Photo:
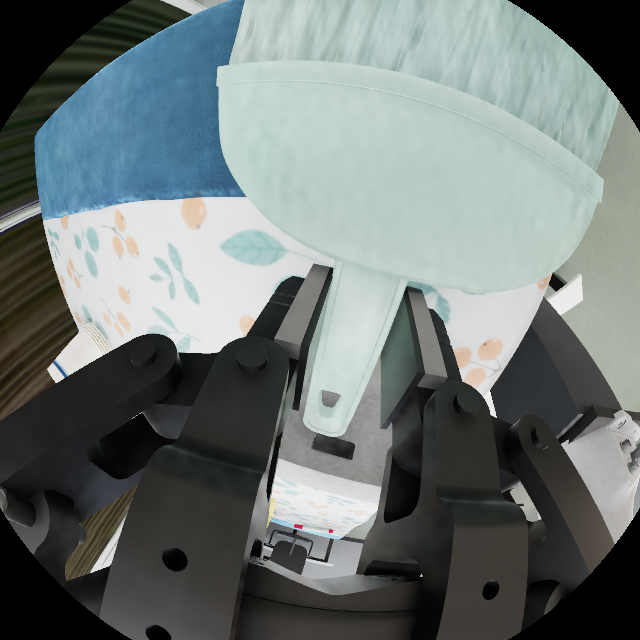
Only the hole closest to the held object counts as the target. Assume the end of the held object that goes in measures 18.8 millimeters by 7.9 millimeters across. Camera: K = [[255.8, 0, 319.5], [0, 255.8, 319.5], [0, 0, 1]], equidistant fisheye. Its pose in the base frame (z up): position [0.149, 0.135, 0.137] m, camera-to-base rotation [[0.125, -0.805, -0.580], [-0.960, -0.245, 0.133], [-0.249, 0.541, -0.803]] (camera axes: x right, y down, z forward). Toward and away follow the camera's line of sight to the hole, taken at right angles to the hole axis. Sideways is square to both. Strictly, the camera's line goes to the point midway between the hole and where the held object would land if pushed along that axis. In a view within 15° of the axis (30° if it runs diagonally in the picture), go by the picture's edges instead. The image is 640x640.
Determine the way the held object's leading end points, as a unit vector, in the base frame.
[-1.00, 0.06, 0.07]

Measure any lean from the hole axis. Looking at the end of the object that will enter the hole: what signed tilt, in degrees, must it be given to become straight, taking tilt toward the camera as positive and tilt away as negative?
-4°

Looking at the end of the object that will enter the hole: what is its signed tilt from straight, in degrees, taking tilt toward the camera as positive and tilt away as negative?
4°

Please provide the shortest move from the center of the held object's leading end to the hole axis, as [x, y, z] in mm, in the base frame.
[-0.4, -8.3, -0.3]

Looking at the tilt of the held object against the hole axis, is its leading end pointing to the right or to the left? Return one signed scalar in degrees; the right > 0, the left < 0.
0

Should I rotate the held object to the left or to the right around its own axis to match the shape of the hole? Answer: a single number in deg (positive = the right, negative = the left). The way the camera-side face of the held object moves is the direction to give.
0

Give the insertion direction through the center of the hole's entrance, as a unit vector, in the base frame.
[-1.00, 0.05, 0.00]

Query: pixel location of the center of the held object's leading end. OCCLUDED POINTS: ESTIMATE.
(323, 427)

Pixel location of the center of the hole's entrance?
(333, 446)

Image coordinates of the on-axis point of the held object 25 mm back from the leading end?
(336, 392)

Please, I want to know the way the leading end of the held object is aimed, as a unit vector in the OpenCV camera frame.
[-0.20, 0.82, 0.53]

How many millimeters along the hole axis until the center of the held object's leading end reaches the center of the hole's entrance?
15.1 mm

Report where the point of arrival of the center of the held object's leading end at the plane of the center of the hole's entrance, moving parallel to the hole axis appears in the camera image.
(317, 441)

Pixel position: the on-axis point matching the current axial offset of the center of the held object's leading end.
(341, 432)
